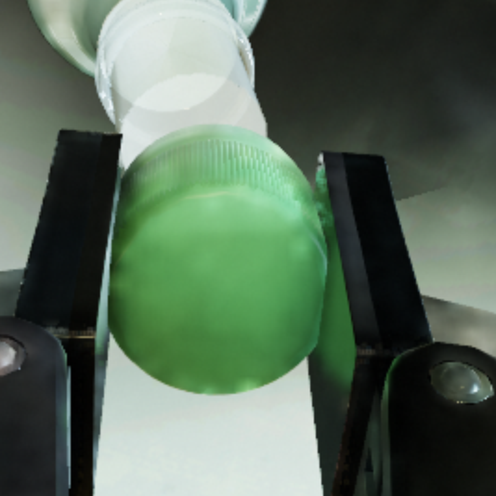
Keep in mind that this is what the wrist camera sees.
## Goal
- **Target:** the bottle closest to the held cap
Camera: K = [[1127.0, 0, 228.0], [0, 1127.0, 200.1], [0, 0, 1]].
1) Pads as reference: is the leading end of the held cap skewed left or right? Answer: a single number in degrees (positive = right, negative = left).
0
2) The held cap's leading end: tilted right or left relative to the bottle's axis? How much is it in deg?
Right, 4°
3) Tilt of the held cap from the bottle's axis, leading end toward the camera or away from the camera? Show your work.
If it were straight, the held cap would be seen about 34° from end-on
It's seen about 21° from end-on
Its rear end leans 34 - 21 = 13° toward the camera, so its leading end points away from the camera
Answer: Away
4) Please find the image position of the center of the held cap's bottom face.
[212, 219]
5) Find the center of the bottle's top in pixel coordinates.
[193, 141]
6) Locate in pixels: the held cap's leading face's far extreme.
[234, 308]
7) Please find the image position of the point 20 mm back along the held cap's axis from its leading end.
[217, 285]
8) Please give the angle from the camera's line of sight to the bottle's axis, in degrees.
29°
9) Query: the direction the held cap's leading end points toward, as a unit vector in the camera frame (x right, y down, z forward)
[-0.04, -0.34, 0.94]
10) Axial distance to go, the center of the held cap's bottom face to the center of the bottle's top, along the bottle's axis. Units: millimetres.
20.6 mm
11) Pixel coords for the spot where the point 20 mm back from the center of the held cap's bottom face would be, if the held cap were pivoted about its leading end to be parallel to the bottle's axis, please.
[237, 317]
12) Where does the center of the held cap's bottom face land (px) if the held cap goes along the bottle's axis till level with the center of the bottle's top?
[192, 140]
